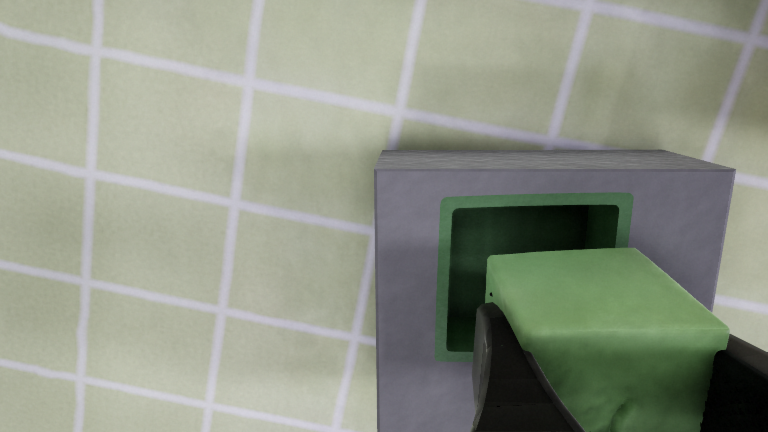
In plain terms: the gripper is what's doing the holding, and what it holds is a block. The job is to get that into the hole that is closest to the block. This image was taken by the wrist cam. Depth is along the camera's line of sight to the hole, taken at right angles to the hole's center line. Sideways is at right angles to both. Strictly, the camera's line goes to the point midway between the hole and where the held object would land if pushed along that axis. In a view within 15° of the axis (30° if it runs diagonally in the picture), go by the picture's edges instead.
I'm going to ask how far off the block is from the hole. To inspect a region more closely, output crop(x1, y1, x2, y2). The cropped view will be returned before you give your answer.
crop(398, 62, 768, 432)
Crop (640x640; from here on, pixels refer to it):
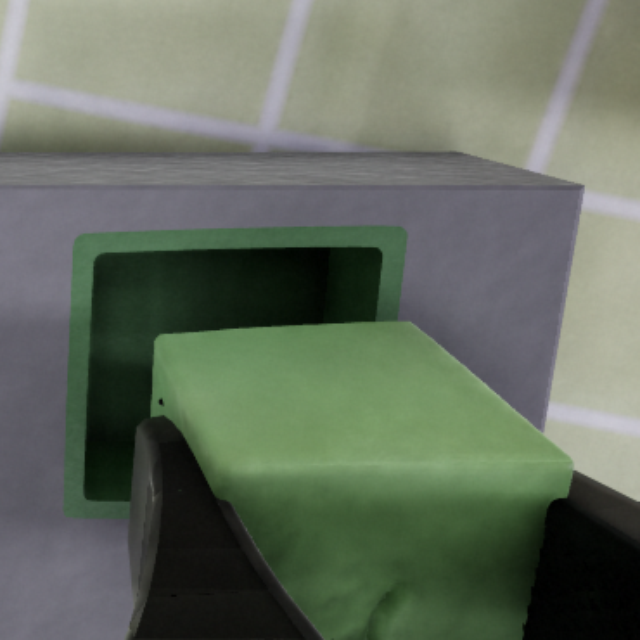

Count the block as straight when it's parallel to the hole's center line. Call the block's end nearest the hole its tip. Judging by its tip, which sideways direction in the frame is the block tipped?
Left

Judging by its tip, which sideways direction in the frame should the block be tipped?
Right
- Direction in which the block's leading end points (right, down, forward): [0.00, -0.29, 0.96]

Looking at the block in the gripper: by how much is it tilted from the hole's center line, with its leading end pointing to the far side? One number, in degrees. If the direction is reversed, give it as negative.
-4

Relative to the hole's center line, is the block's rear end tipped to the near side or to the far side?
Far side
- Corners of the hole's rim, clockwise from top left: (90, 245), (383, 247), (355, 506), (83, 500)

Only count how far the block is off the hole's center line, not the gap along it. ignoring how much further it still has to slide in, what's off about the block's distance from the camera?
it's too far

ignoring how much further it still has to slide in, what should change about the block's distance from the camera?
make it closer

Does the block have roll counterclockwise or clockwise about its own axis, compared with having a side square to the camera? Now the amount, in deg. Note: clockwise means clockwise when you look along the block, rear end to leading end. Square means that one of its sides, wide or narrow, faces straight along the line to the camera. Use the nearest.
34° clockwise
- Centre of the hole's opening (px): (226, 379)
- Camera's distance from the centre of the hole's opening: 13.5 cm
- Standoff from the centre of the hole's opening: 6 mm
